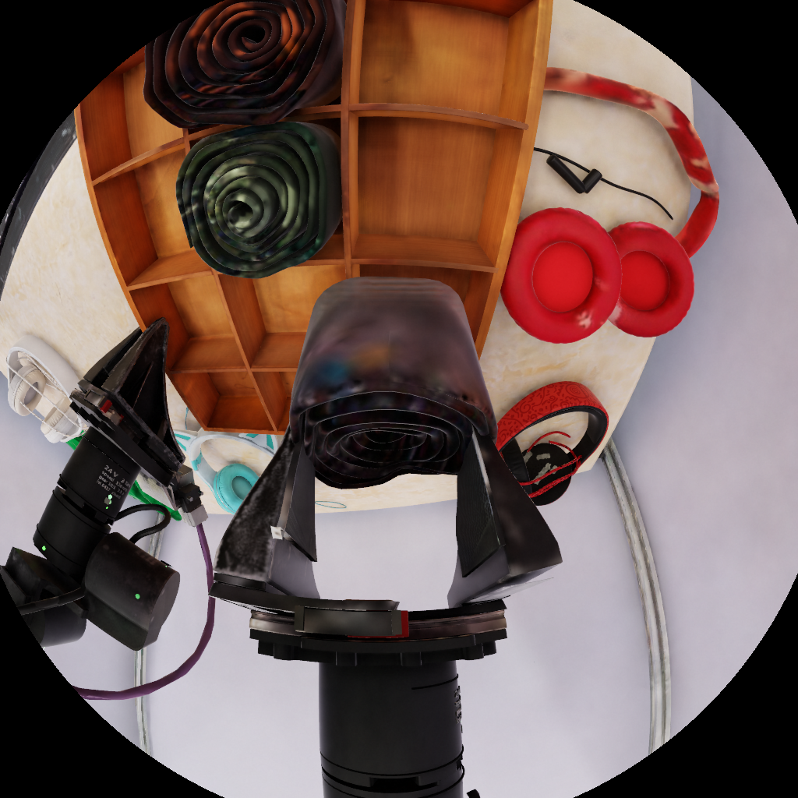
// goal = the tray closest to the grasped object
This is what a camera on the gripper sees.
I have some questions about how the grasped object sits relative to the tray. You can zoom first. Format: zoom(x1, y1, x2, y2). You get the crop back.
zoom(230, 160, 600, 530)
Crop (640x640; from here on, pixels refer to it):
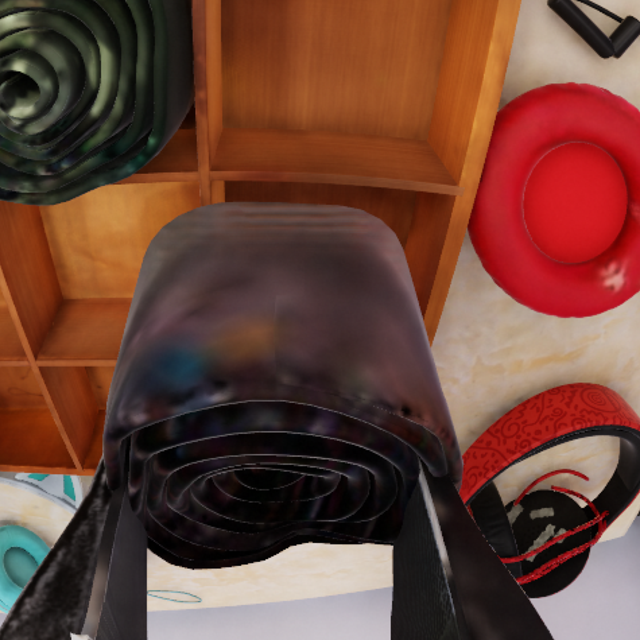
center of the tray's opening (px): (326, 284)
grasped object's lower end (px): (272, 310)
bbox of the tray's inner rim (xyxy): [210, 180, 457, 365]
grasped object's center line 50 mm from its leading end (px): (274, 444)
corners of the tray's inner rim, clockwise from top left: (210, 180), (457, 195), (410, 365), (219, 361)
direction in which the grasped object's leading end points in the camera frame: [-0.03, -0.82, 0.57]
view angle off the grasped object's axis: 44 deg
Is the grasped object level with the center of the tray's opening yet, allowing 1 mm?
no
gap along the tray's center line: 25 mm
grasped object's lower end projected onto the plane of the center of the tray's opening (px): (272, 266)
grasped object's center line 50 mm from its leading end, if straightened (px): (272, 434)
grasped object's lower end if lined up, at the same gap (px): (331, 328)
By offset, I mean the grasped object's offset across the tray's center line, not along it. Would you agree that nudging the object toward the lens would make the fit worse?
Yes
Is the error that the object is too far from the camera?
No
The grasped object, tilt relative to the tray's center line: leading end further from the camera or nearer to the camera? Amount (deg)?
nearer, 5 deg
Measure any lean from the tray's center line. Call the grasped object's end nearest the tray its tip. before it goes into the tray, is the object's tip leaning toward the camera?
yes
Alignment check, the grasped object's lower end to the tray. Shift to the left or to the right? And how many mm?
right, 19 mm
